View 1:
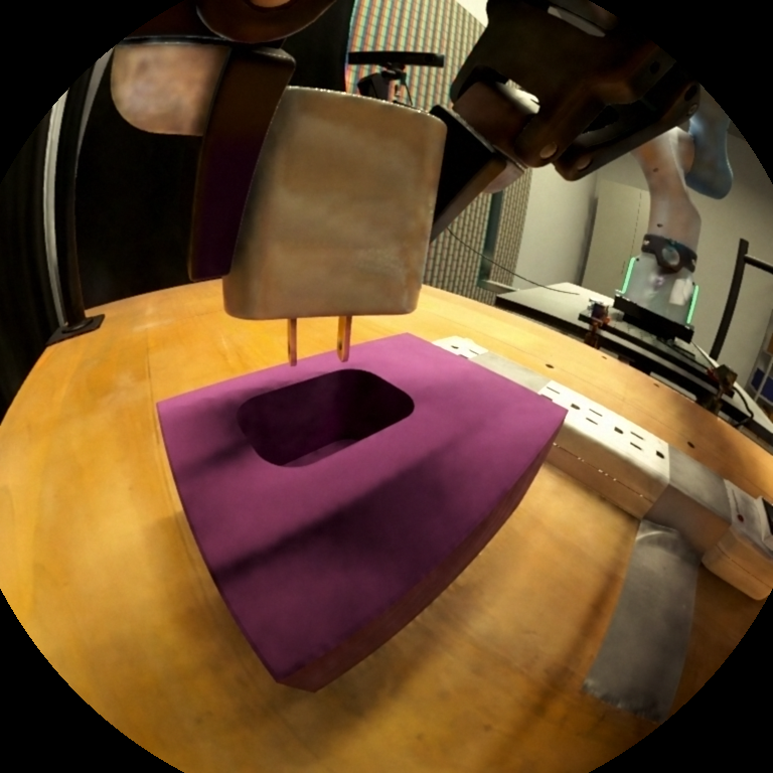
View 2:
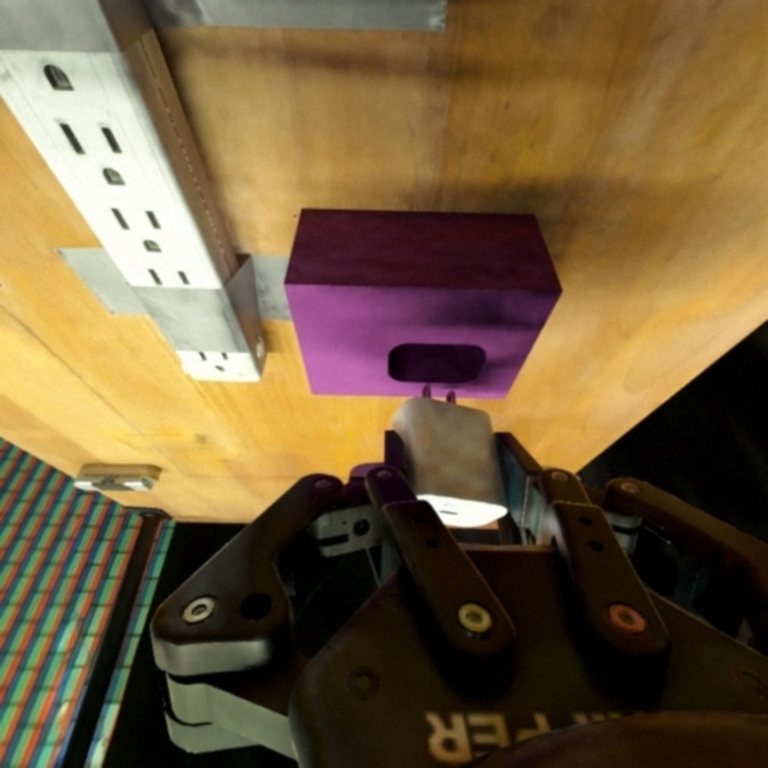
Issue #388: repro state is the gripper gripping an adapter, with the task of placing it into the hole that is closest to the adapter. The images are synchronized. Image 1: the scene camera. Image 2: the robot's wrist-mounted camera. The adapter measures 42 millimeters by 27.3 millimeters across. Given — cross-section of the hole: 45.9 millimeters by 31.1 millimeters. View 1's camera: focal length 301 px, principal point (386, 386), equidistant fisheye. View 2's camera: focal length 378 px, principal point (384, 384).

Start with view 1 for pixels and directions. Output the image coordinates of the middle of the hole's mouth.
(327, 406)

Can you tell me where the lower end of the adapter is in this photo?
(317, 361)

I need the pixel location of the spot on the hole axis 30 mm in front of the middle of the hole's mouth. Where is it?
(329, 292)

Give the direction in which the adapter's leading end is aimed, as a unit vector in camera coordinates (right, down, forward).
[-0.13, 0.85, 0.52]

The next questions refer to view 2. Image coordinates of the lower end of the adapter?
(438, 389)

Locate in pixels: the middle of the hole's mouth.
(435, 364)

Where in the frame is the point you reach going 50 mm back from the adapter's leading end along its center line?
(447, 493)

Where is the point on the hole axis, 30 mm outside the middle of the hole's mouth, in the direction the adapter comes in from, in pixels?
(439, 419)

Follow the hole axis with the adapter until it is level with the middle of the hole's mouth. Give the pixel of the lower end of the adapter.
(436, 368)

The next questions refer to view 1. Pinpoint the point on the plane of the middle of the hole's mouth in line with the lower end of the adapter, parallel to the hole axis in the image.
(318, 402)

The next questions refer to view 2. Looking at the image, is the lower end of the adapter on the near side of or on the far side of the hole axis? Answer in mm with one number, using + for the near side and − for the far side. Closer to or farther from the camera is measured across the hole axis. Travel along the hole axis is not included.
-3.2

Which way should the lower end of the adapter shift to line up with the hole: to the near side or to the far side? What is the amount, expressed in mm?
near side, 3.2 mm

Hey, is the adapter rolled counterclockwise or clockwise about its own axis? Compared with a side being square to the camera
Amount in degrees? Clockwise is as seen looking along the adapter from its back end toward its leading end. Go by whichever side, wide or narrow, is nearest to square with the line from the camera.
clockwise, 30°

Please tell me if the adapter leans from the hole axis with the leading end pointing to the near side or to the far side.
far side

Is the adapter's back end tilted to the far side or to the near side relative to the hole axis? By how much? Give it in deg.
near side, 2°

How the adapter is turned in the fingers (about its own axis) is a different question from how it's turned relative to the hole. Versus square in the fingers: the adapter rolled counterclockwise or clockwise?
clockwise

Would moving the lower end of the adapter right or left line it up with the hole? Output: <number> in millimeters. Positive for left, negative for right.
+0.3

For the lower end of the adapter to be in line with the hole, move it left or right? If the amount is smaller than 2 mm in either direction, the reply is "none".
none

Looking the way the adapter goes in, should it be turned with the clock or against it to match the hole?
Against it

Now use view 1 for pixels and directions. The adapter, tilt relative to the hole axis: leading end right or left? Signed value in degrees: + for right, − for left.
-1
